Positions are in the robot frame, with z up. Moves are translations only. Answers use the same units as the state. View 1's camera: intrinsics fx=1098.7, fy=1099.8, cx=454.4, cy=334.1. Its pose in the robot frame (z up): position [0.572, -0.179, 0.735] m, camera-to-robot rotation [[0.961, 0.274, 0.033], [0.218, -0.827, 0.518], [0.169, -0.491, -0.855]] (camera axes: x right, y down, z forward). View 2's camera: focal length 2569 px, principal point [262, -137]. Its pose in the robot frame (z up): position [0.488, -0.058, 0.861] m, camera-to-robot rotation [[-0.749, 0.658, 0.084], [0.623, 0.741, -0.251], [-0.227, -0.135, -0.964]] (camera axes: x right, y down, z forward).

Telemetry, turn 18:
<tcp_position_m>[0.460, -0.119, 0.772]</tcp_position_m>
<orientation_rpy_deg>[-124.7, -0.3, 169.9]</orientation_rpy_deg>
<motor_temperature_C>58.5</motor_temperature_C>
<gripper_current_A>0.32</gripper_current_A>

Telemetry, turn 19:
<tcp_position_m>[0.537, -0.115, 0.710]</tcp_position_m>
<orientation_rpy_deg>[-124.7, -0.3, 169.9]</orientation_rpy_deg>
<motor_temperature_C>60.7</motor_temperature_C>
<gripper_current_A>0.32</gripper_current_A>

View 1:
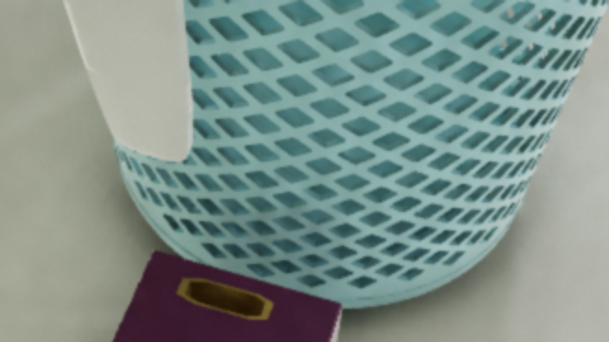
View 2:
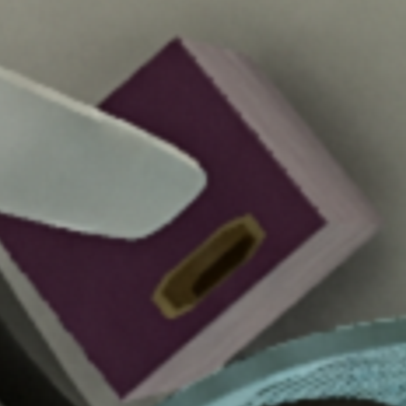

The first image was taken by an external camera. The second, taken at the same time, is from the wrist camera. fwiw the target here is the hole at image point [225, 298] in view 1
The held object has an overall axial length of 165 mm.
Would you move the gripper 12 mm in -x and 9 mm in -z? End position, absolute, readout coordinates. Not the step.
[0.525, -0.115, 0.701]

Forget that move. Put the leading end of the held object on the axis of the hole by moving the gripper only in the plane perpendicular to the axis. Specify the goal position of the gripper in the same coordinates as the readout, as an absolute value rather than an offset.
[0.545, -0.113, 0.710]

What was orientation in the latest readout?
[-124.7, -0.3, 169.9]

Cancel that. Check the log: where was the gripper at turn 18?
[0.460, -0.119, 0.772]
